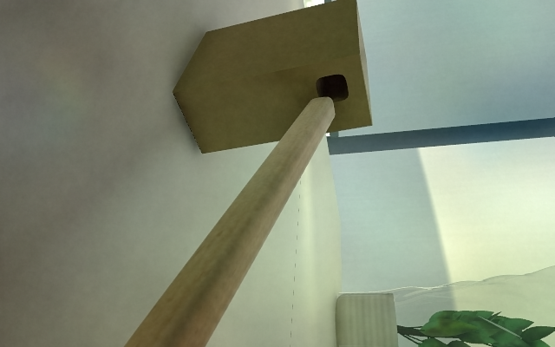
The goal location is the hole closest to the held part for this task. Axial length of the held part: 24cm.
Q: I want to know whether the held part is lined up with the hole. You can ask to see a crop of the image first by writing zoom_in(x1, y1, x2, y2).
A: zoom_in(230, 20, 380, 170)
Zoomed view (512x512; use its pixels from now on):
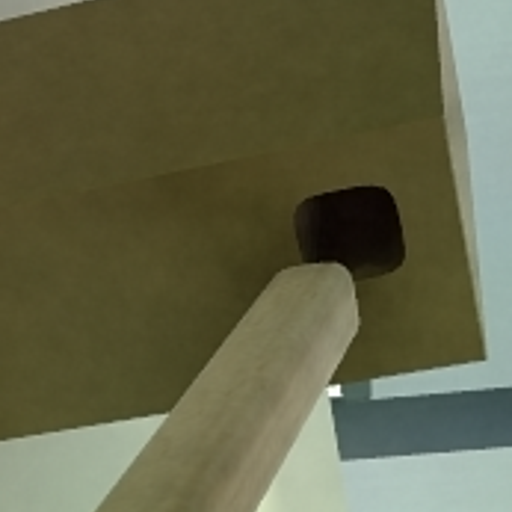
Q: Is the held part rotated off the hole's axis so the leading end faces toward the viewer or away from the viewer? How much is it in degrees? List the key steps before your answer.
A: Leading end at [317, 301]
30 mm back along its center line: [237, 422]
If it were straight, that would be at [304, 507]
The difference has a component of 71.7 px toward the viewer
At about 10.23 px/mm, that's 71.7 / 10.23 = 7.0 mm
Its rear end leans asin(7.0 / 30) = 13° that way, so its leading end points away from the viewer
Final answer: away, 13 deg
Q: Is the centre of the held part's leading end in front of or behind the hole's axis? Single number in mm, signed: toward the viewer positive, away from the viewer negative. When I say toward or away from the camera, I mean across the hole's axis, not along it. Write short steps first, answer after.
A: Leading end at [317, 301], hole at [349, 236]
Gap along the axis ≈ 3.6 mm
Pushed straight in, it lands at [318, 281]
Its miss has a component of 46.3 px away from the viewer
Scale that way ≈ 9.37 px/mm
Offset = 46.3 / 9.37 = 4.9 mm
Final answer: -4.9
